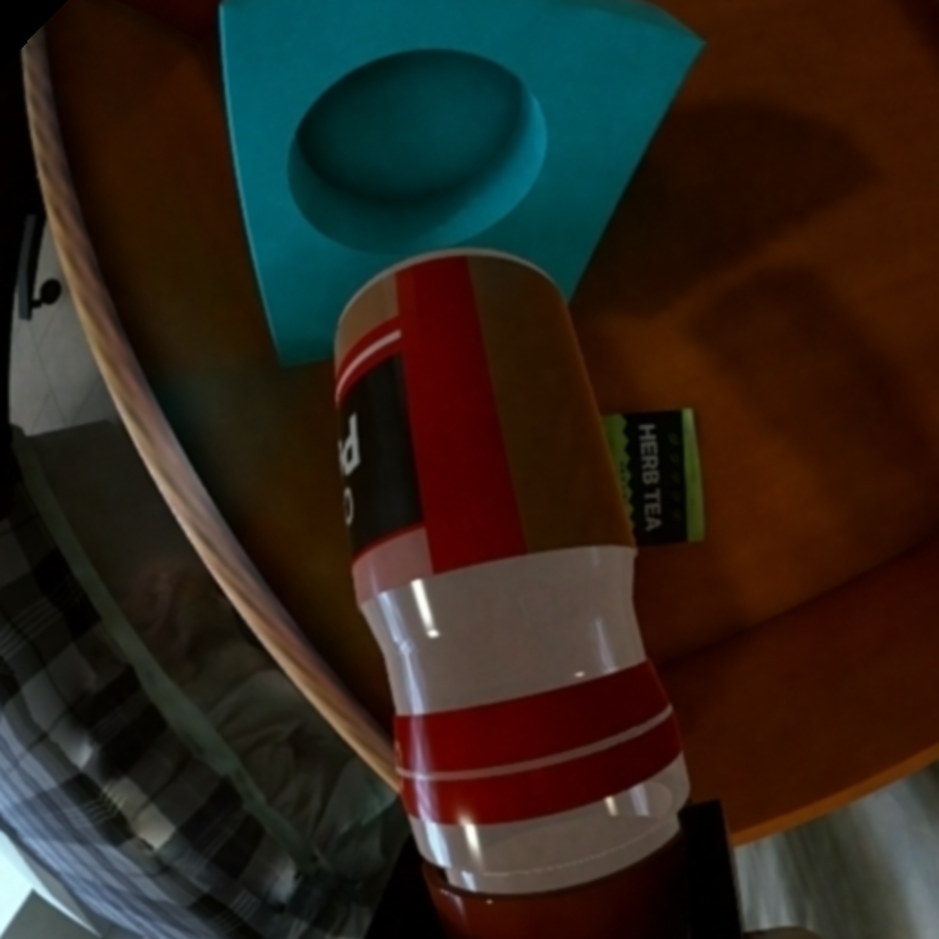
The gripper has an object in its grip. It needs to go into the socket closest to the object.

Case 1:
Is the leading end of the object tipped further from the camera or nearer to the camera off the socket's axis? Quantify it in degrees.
0 degrees

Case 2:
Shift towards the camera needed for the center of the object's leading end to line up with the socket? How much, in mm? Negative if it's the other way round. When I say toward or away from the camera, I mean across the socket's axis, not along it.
28.1

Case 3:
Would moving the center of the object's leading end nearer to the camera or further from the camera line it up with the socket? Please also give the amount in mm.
Nearer, 28.1 mm

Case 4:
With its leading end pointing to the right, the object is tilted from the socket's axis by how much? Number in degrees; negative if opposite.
3

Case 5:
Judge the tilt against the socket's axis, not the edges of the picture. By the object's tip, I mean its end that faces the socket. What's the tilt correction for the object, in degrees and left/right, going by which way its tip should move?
3° left
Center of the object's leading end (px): [450, 323]
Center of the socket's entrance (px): [419, 163]
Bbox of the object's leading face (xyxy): [339, 243, 557, 382]
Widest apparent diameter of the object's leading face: 220 px
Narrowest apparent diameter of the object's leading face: 135 px
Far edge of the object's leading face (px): [463, 378]
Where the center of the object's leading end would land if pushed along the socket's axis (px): [433, 248]
